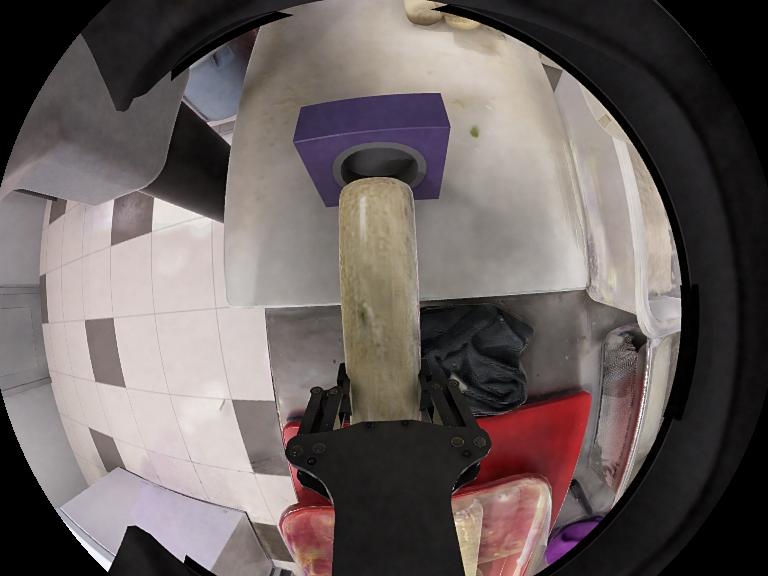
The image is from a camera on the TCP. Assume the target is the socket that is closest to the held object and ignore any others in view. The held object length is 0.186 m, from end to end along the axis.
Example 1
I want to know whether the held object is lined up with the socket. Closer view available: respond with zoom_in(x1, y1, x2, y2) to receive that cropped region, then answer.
zoom_in(220, 120, 590, 490)
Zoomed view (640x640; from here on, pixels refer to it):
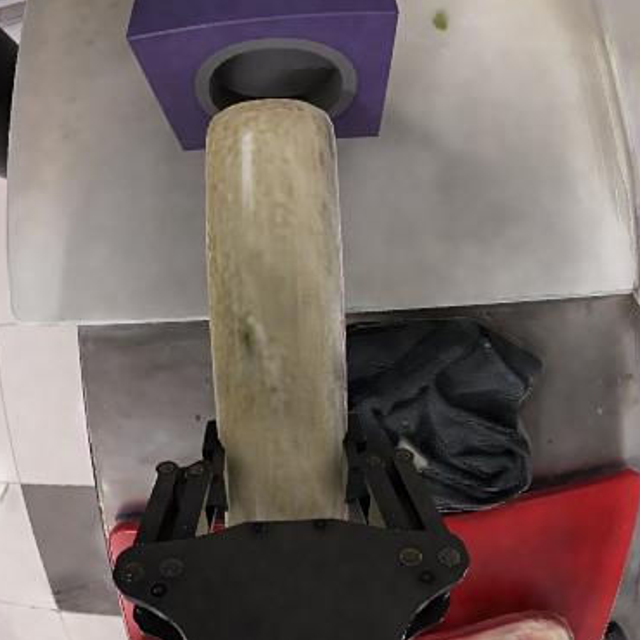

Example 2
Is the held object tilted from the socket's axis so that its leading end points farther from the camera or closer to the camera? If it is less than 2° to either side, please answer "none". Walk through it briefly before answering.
If it were straight, the held object would be seen about 53° from end-on
It's seen about 68° from end-on
Its back end leans 68 - 53 = 15° farther from the camera, so its leading end points closer to the camera
Final answer: Closer

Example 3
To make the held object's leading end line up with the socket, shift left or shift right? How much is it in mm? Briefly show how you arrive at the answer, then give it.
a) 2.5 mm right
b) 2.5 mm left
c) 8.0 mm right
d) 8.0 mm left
Leading end at (269,113), socket at (276,89)
Gap along the axis ≈ 10.4 mm
Pushed straight in, it lands at (269,91)
Its miss has a component of 6.8 px left
Scale that way ≈ 2.7 px/mm
Offset = 6.8 / 2.7 = 2.5 mm
Final answer: a
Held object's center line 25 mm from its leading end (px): (272,179)
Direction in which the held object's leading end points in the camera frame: [-0.04, -1.00, 0.00]
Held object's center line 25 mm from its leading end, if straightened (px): (271,172)
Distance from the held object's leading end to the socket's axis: 2.6 mm
